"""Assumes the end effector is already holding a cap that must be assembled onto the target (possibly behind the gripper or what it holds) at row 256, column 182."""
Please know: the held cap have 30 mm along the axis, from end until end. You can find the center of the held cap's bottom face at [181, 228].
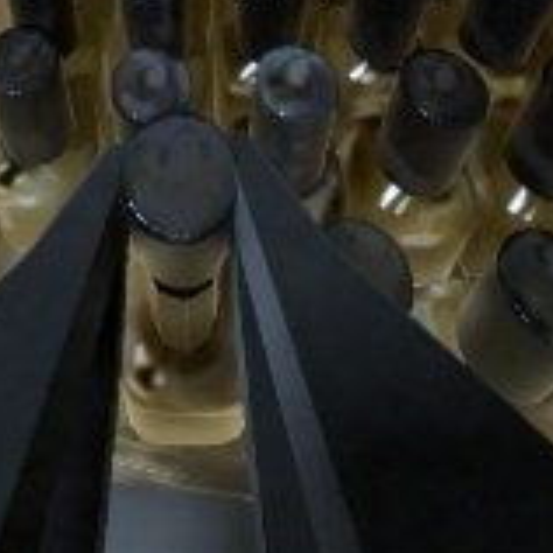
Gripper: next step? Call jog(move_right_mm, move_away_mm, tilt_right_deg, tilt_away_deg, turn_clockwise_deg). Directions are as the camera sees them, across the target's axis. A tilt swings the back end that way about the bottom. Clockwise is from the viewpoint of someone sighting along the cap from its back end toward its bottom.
jog(-0.1, -2.6, 0, 8, 0)
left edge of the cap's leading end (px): [131, 230]
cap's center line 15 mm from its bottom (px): [180, 202]
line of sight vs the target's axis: 19°
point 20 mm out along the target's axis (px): [179, 201]
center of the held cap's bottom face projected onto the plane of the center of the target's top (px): [182, 237]
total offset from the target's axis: 3 mm
